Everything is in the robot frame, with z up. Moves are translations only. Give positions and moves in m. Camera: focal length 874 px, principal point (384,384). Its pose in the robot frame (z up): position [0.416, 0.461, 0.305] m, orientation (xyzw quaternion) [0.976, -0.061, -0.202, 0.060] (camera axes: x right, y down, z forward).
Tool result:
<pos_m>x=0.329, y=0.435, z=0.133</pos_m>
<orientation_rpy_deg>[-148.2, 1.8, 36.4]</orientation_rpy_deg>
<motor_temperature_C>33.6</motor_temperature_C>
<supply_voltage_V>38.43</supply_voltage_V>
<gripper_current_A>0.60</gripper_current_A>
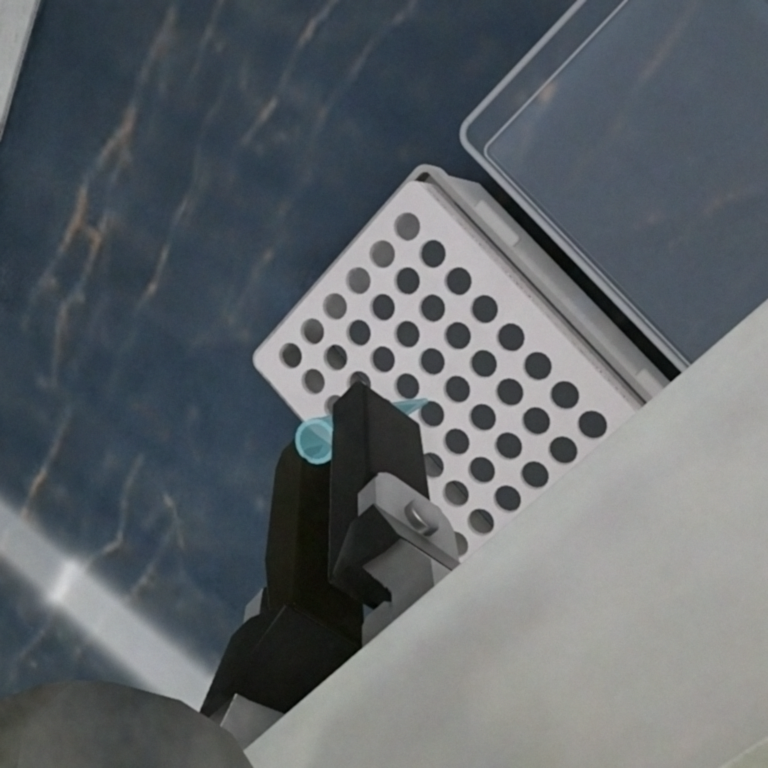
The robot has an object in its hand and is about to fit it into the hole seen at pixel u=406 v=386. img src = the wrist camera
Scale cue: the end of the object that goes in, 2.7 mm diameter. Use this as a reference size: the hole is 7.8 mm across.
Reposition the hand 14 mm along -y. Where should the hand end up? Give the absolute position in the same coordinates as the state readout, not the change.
x=0.329, y=0.421, z=0.133

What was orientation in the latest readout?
[-148.2, 1.8, 36.4]

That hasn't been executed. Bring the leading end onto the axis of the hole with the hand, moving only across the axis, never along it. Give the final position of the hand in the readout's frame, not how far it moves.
x=0.323, y=0.439, z=0.133
